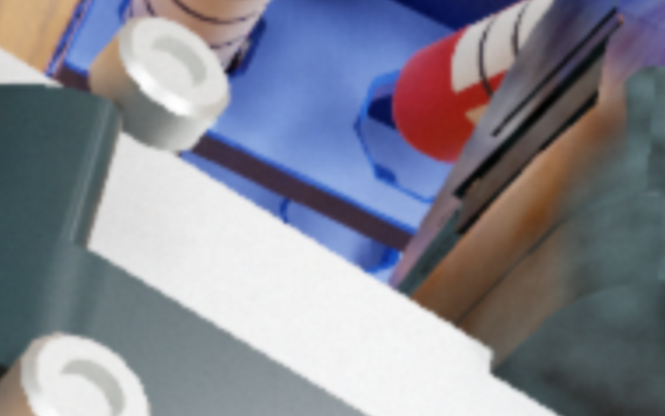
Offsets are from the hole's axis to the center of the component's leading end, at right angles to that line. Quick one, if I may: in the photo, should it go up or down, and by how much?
Up, 1.9 mm

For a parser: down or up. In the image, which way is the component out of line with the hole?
down

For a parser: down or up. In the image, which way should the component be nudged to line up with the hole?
up

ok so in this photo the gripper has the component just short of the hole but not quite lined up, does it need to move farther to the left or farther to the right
farther to the right

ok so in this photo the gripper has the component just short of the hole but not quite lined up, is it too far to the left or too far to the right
too far to the left

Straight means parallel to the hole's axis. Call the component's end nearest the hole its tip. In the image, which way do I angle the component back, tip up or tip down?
Tip down

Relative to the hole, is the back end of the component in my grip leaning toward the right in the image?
Yes

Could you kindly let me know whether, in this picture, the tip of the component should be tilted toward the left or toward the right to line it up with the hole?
The tip should be tilted toward the right.
